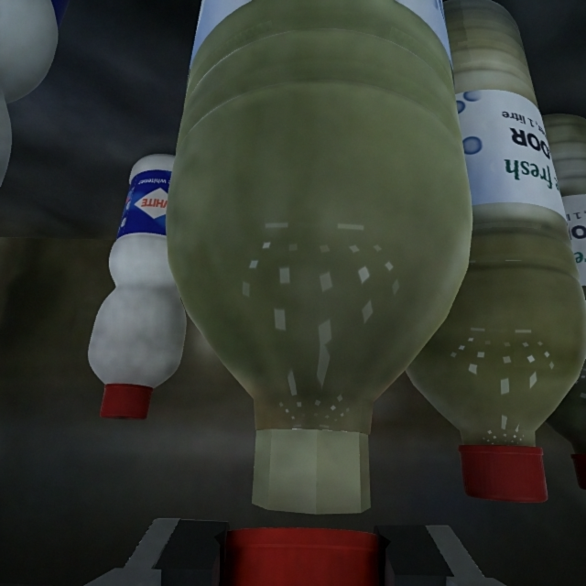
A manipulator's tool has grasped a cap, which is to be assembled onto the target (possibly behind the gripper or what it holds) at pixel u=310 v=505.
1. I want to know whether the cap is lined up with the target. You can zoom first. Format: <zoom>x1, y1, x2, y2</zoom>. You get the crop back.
<zoom>170, 336, 420, 586</zoom>
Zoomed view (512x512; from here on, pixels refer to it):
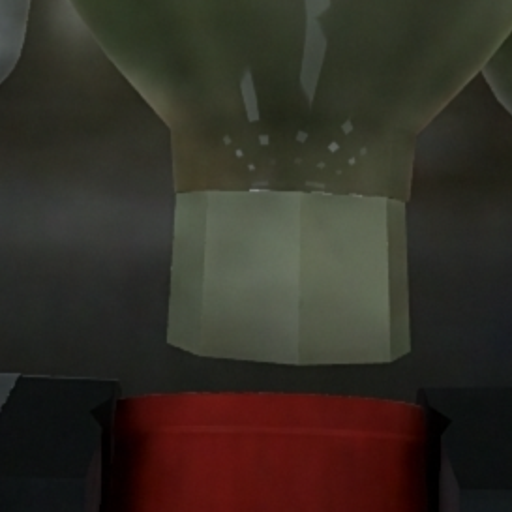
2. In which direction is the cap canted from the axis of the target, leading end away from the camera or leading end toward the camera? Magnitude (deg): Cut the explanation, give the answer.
away, 13.1 degrees
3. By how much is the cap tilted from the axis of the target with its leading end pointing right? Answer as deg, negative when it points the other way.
-1.3
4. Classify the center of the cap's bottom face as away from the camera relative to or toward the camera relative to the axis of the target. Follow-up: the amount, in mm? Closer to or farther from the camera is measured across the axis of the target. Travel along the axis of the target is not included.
toward, 2.5 mm
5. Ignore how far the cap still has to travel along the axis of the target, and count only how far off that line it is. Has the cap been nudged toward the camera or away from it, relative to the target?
Toward it
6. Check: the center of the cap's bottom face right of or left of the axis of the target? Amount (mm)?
left, 1.8 mm
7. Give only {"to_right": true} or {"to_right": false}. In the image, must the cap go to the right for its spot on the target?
{"to_right": true}
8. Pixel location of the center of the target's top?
[287, 347]
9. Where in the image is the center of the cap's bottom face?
[268, 406]
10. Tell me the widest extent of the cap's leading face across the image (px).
314 px
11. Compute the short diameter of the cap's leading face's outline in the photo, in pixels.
25 px
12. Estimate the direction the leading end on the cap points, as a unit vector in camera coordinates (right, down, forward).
[0.02, -0.82, 0.58]
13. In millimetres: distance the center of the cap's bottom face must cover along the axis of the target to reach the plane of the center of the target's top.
5.0 mm
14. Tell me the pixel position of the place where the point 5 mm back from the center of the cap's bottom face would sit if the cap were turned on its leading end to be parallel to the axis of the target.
[267, 465]
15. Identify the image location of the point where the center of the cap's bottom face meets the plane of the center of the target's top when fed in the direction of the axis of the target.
[269, 349]
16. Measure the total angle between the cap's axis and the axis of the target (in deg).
13.2 degrees
